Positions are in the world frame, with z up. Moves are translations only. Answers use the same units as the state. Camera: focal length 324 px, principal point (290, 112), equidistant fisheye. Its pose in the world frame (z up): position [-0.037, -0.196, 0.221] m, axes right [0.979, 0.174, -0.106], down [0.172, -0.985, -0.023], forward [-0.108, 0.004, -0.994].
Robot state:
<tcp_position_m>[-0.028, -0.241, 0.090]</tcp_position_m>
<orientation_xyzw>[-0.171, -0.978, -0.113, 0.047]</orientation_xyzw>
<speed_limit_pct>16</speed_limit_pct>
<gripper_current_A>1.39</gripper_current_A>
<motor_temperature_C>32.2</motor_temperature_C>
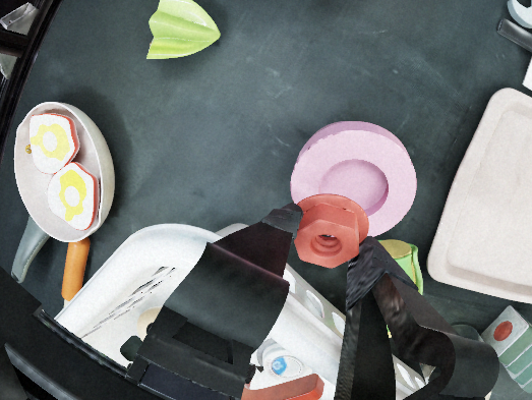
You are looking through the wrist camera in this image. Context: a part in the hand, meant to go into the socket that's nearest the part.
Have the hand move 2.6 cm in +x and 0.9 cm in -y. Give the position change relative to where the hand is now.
[0.026, -0.009, 0.000]
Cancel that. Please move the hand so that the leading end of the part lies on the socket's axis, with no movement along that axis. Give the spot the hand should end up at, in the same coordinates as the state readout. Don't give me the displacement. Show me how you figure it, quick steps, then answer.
Now at [-0.028, -0.241, 0.090]
Move by [0.011, 0.001, 0.000]
x: -0.028 + 0.011 = -0.017
y: -0.241 + 0.001 = -0.240
z: 0.090 + 0.000 = 0.090
=> [-0.017, -0.240, 0.090]
